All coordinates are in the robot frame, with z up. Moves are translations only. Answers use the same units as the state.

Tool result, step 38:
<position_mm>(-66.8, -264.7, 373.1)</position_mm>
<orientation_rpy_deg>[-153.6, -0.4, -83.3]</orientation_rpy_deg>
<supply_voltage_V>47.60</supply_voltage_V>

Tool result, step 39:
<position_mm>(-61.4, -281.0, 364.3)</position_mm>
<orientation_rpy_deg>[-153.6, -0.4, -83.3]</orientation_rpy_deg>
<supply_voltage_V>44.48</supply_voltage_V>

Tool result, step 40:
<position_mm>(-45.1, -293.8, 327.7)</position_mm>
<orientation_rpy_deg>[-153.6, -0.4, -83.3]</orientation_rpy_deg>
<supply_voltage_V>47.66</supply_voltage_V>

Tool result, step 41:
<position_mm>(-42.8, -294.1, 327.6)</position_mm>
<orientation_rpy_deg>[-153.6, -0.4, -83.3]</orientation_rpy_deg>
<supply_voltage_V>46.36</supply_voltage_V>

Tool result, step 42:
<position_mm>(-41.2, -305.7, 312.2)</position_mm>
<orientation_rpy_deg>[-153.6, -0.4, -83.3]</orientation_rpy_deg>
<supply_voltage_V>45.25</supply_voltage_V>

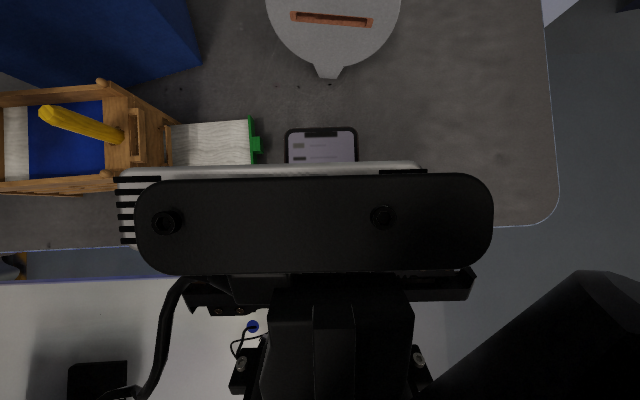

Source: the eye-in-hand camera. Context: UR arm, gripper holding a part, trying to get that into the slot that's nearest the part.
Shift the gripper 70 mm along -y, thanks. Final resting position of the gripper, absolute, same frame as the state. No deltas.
(-41.2, -375.7, 312.2)
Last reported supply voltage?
45.25 V
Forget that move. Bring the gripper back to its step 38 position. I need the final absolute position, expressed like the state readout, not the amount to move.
(-66.8, -264.7, 373.1)
